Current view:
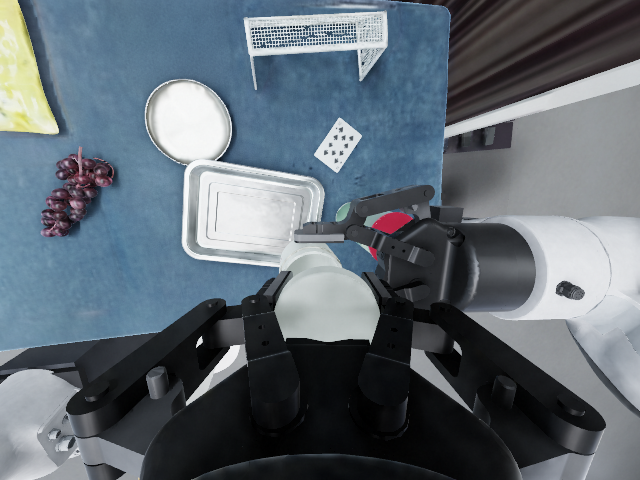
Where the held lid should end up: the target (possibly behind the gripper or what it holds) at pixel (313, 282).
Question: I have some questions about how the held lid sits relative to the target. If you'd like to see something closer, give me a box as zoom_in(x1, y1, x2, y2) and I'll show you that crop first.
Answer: zoom_in(240, 230, 420, 410)
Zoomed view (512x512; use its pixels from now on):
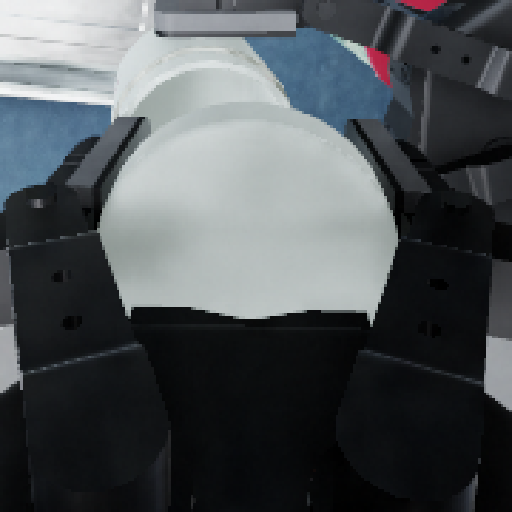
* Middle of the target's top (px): (208, 150)
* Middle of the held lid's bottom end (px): (246, 235)
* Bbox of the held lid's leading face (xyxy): [105, 101, 388, 356]
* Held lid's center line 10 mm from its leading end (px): (246, 265)
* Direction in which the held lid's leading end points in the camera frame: [0.03, -0.23, 0.97]
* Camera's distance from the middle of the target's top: 16.6 cm
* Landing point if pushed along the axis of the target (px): (218, 151)
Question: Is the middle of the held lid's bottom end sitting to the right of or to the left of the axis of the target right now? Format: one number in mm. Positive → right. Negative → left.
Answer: +2
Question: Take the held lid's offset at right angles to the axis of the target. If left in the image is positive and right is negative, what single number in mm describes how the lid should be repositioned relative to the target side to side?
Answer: +2 mm
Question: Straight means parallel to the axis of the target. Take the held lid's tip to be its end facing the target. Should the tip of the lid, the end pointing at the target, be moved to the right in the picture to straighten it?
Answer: No
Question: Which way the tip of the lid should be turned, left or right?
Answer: It should be turned to the left.
